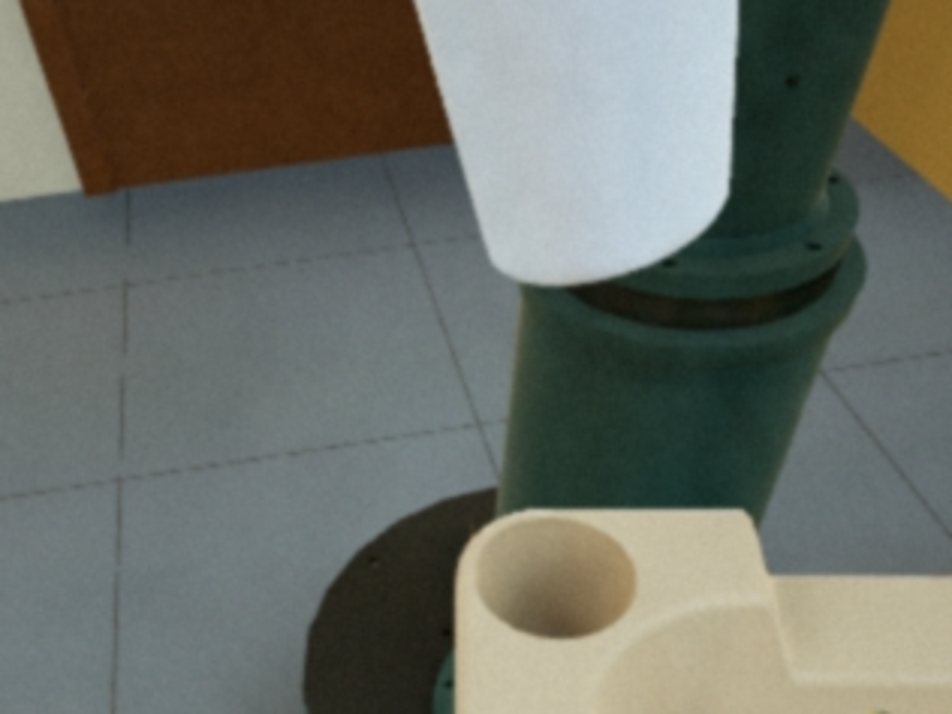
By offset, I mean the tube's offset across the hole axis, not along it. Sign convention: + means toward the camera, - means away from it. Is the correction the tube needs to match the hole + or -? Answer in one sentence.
The correction is -.
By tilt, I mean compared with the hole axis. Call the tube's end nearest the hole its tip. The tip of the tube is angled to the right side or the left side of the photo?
It is angled to the right side.
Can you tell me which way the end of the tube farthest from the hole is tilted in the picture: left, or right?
Left
